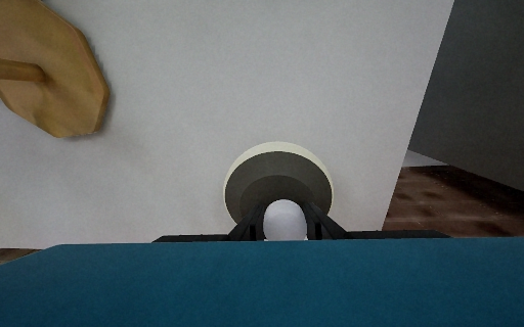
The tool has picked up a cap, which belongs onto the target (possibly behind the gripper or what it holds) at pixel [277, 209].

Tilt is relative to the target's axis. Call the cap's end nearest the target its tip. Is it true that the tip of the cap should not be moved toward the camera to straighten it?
No
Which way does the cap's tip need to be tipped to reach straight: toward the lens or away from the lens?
Toward the lens, by 12°.
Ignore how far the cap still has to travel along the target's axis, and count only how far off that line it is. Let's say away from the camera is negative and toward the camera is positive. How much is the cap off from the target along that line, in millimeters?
+4.9 mm
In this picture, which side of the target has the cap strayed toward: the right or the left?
It has strayed toward the right.
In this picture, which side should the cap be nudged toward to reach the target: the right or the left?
It should be nudged toward the left.
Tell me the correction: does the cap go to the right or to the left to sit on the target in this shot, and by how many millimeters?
To the left, 5.3 millimeters
